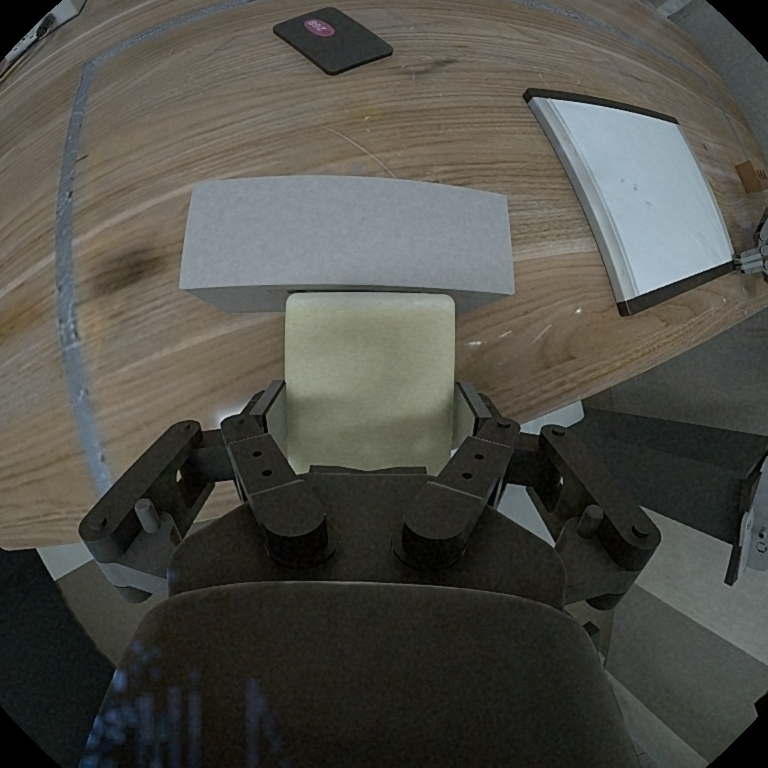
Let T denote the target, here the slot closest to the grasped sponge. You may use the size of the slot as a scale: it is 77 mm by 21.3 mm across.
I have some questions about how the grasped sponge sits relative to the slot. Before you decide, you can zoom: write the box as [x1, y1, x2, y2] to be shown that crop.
[210, 220, 560, 570]
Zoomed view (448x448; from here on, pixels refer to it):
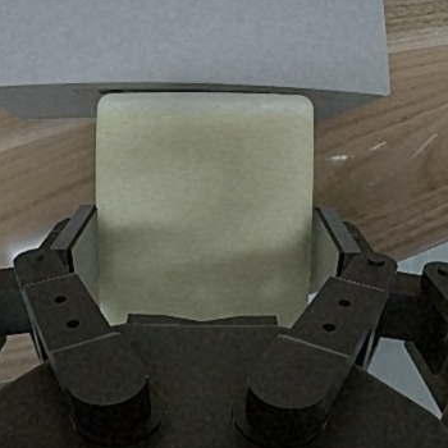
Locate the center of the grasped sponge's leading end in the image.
(209, 94)
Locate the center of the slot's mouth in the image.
(207, 96)
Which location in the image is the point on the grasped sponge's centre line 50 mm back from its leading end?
(207, 240)
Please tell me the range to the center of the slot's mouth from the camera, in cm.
16.1 cm
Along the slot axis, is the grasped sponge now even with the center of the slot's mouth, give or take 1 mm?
Yes
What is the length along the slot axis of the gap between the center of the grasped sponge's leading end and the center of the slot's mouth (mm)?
1.0 mm
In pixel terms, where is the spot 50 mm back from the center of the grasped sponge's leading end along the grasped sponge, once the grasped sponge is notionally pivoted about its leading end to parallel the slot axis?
(209, 240)
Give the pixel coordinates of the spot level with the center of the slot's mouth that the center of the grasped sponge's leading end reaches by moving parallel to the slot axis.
(209, 92)
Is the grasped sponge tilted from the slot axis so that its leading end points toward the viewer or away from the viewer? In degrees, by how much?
Toward, 1°
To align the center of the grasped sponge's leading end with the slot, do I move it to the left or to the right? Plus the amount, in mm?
Left, 0.7 mm
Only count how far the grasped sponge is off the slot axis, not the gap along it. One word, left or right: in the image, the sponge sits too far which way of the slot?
right
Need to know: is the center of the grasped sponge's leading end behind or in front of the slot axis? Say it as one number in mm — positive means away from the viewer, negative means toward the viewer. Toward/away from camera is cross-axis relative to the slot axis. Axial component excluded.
-7.8
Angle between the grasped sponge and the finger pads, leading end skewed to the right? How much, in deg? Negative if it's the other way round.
0
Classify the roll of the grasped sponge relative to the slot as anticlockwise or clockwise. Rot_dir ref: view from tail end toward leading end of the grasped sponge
Anticlockwise
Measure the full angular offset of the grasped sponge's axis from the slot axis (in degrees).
1°
